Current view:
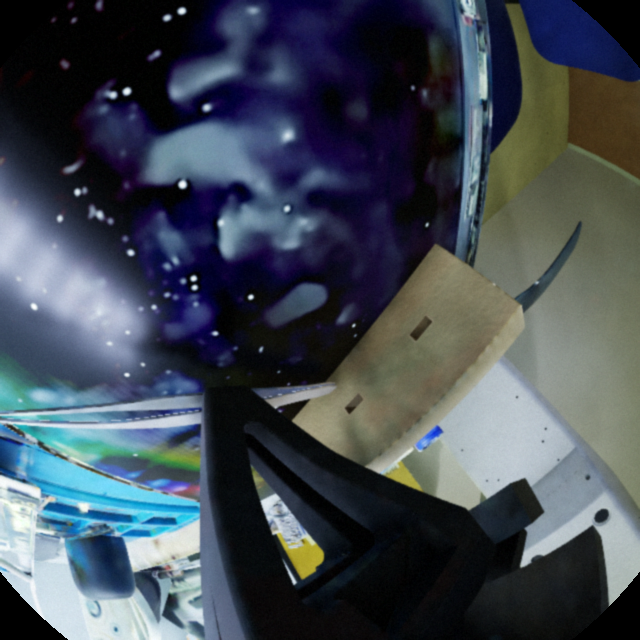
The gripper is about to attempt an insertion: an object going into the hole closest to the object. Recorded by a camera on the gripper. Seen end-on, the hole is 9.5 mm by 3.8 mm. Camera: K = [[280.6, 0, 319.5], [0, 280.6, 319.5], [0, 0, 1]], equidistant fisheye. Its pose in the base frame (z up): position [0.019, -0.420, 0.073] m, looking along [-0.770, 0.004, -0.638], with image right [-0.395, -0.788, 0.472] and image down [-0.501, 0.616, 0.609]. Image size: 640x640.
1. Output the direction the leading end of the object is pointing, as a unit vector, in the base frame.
[-0.87, -0.48, -0.12]
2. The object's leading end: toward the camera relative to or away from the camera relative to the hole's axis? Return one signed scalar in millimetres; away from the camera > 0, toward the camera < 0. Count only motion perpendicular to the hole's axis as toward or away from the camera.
10
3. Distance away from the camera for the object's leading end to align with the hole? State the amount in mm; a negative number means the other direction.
-10
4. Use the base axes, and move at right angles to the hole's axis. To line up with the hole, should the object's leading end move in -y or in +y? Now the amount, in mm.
-y, 3 mm
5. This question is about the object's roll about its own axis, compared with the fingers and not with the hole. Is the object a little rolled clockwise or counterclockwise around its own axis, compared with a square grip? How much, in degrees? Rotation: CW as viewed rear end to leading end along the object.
Clockwise, 6 degrees
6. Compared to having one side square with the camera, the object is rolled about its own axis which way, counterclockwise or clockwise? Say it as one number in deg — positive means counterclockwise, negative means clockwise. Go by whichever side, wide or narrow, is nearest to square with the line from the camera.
25
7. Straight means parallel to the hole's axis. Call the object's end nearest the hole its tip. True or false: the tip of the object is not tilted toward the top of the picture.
False
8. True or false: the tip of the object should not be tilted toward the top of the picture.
True
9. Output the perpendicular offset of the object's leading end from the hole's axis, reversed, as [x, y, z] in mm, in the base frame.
[1.1, -2.6, 11.5]
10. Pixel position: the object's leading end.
(332, 387)
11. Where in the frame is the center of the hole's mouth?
(353, 403)
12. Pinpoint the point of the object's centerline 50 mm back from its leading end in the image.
(228, 404)
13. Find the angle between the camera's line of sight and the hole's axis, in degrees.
36 degrees
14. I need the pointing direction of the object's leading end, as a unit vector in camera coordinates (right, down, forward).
[0.67, 0.06, 0.74]
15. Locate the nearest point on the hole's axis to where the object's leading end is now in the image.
(350, 404)
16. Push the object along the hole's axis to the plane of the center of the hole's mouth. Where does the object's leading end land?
(335, 388)
